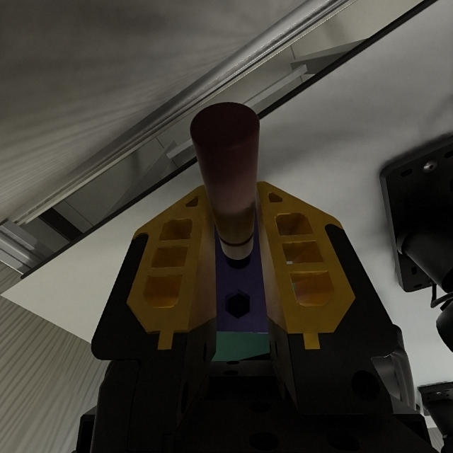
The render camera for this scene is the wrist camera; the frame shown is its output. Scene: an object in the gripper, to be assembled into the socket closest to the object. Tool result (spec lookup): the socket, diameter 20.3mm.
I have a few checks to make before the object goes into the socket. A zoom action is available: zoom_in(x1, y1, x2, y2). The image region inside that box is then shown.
zoom_in(190, 170, 320, 300)
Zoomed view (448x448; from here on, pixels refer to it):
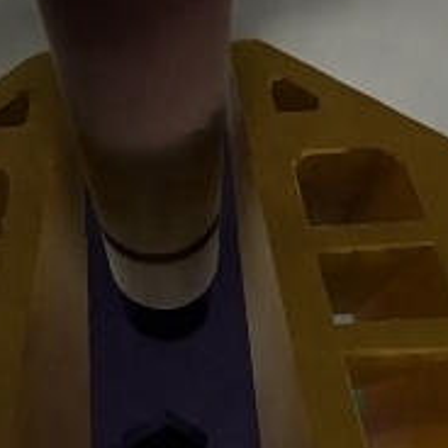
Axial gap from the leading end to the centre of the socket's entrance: 31.6 mm
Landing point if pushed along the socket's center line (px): [167, 305]
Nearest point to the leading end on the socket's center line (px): [161, 248]
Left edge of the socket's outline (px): [120, 299]
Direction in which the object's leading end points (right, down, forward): [0.09, 0.46, 0.88]
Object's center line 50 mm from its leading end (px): [147, 106]
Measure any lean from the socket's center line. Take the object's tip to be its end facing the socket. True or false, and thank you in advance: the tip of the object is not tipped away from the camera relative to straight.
True
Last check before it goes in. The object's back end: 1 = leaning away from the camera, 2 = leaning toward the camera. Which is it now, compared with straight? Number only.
1
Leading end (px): [163, 260]
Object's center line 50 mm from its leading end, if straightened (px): [152, 129]
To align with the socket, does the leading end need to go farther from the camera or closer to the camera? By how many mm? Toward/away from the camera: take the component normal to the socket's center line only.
Farther, 2.3 mm
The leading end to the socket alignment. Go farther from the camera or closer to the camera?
Farther
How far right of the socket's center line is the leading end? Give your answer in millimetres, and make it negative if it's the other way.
0.2
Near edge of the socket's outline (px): [169, 340]
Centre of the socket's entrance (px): [166, 295]
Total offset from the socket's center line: 2.3 mm
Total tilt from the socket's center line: 4 deg
